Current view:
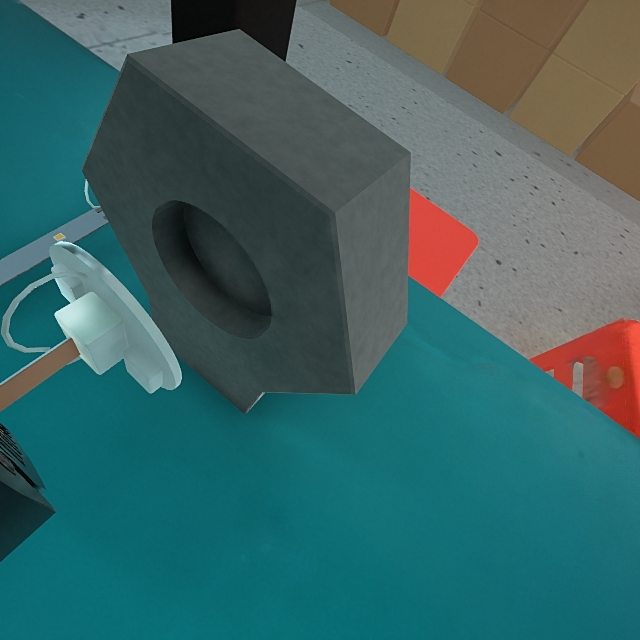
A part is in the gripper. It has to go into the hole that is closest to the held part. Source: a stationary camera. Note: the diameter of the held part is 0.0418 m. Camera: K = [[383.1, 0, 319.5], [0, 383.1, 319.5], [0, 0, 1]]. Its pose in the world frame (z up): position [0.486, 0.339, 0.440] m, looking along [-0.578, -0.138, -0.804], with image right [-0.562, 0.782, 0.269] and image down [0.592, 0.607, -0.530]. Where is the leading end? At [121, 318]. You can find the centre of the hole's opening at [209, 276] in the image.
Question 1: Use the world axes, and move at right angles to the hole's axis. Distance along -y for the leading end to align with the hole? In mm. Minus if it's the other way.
-4.9
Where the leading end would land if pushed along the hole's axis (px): [196, 267]

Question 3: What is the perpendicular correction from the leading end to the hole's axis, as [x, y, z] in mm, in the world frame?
[0.0, 4.9, 0.5]

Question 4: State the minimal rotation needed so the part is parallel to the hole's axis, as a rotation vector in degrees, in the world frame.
[0, -2, 2]
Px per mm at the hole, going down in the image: 3.8
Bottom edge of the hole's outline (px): [257, 338]
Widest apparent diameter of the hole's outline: 166 px
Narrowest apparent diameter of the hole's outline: 76 px
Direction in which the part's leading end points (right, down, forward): [0.60, -0.59, 0.54]

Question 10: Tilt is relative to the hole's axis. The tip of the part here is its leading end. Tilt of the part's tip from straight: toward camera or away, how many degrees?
Toward, 3°

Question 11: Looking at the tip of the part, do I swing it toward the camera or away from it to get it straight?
Away
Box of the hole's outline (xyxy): [152, 200, 271, 338]

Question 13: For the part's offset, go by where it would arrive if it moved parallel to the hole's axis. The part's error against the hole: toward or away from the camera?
Away

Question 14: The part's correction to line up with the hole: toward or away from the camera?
Toward
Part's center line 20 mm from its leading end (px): [38, 373]
